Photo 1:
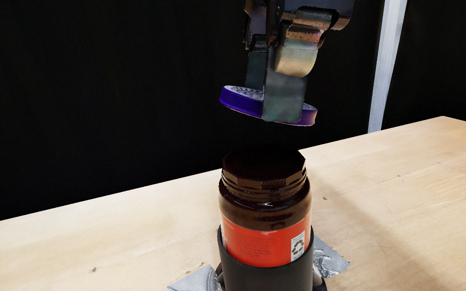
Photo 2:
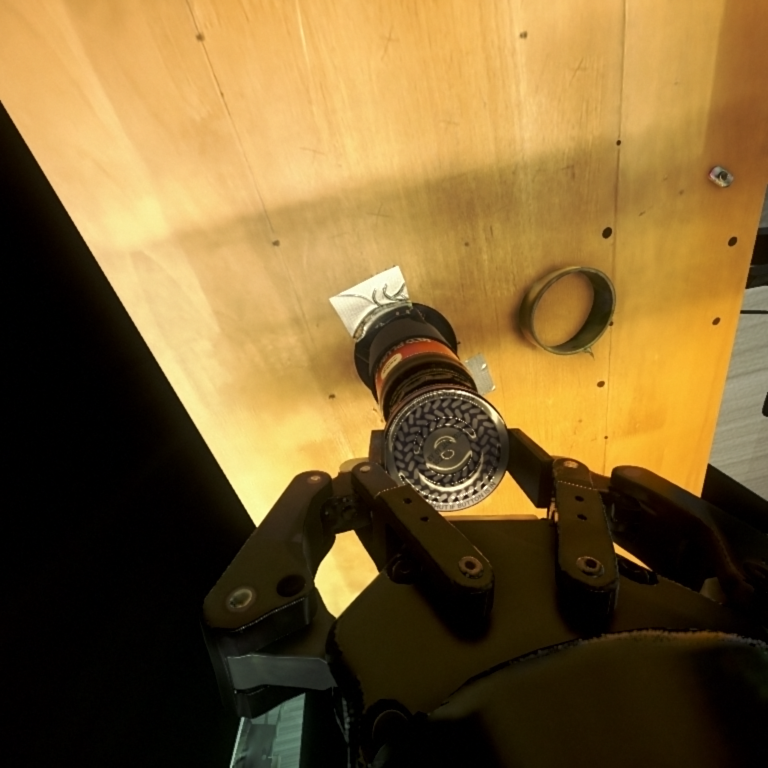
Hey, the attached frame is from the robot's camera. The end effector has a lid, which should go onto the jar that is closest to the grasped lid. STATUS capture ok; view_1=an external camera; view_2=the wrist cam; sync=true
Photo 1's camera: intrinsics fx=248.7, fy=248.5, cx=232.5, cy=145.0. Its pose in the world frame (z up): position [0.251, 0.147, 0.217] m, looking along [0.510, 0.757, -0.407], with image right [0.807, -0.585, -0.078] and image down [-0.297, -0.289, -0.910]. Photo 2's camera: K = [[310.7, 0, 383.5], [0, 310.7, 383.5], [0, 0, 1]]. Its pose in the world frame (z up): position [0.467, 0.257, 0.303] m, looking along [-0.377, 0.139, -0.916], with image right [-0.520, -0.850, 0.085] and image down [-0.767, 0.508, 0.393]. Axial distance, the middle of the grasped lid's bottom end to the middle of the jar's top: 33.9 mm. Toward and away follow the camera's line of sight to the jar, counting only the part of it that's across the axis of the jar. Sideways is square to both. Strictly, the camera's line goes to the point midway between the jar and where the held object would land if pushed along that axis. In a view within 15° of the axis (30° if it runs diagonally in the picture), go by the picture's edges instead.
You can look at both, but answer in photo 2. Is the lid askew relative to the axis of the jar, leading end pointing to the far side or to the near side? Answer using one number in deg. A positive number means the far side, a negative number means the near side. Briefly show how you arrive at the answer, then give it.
If it were straight, the lid would be seen about 38° from end-on
It's seen about 21° from end-on
Its rear end leans 38 - 21 = 17° to the near side, so its leading end points to the far side
Answer: 17

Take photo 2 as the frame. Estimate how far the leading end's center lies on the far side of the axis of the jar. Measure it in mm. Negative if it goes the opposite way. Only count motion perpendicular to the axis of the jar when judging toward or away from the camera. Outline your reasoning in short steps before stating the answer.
Photo 2: leading end at [443, 445], jar at [438, 420]
Photo 1: leading end at [266, 110], jar at [262, 159]
Let g be the gap along the axis, d the offset away from photo 2's camera, and s the offset to the right in photo 2
s ≈ -3.3 mm
In photo 2 it looks 13.1 mm out along the axis: 0.55 g + 0.84 d + 0.01 s = 13.1
In photo 1 it looks 33.0 mm out along the axis: 0.89 g - 0.27 d - 0.38 s = 33.0
Solving: g = 33.7 mm, d = -6.4 mm
Answer: -6.4

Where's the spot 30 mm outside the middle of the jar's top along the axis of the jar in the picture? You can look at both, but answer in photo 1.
[261, 119]

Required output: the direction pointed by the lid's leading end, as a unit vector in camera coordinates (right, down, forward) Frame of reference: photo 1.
[-0.21, 0.93, 0.31]

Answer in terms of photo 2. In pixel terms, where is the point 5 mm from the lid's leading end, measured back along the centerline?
[445, 448]

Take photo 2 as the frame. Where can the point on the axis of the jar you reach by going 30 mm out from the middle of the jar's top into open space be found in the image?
[451, 448]

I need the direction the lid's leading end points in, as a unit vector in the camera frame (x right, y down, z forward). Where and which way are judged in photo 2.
[-0.01, -0.10, 0.99]

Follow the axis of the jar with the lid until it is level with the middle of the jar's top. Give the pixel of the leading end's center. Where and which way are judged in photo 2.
[429, 414]

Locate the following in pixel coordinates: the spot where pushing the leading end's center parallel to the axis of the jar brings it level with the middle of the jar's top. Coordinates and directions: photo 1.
[267, 154]

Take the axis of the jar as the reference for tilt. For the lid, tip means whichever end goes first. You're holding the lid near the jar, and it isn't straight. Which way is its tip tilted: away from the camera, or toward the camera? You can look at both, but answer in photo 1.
toward

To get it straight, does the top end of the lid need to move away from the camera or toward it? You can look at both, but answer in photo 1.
Toward
